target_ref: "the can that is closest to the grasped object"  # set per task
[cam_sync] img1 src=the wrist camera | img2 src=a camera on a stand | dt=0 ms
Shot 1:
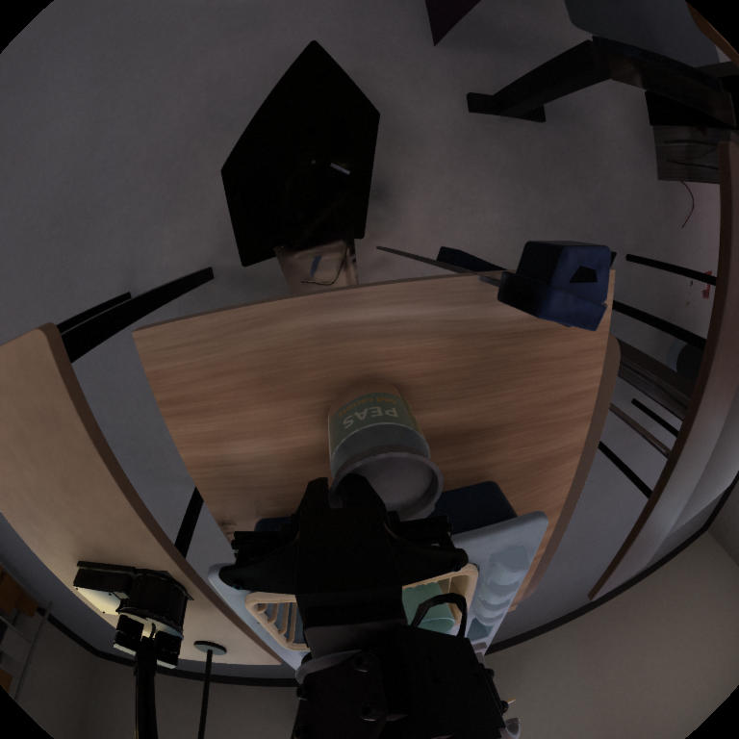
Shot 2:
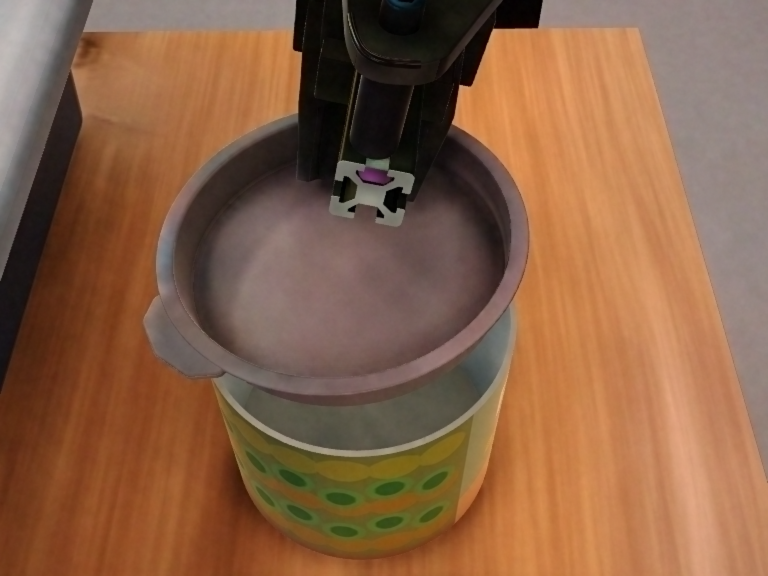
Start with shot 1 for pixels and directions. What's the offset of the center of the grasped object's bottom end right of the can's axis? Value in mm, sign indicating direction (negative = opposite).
-0.9
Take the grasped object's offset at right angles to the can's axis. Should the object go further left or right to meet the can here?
right
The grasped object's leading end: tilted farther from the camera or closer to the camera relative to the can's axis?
Closer
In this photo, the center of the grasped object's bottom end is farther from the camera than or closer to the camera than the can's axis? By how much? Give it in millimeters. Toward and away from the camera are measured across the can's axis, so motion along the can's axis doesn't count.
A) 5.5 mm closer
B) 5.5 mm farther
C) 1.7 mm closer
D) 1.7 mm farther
D
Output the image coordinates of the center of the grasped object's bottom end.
[384, 482]
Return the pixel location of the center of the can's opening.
[381, 464]
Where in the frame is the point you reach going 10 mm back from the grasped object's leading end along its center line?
[387, 494]
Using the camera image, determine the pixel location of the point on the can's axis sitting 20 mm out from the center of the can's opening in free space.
[386, 486]
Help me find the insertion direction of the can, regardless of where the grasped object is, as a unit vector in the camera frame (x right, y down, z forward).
[-0.13, -0.40, 0.91]
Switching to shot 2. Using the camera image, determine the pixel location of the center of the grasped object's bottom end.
[347, 266]
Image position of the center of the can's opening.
[358, 312]
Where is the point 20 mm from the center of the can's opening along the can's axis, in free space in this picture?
[356, 249]
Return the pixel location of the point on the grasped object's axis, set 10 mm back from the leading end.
[341, 232]
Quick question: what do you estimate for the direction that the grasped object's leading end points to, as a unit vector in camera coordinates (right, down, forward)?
[0.08, 0.59, 0.80]
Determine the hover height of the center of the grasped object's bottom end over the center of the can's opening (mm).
13.9 mm
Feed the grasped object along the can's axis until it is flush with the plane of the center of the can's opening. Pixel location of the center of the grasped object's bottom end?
[349, 309]
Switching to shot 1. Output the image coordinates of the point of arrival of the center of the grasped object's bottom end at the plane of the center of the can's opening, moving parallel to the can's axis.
[380, 467]
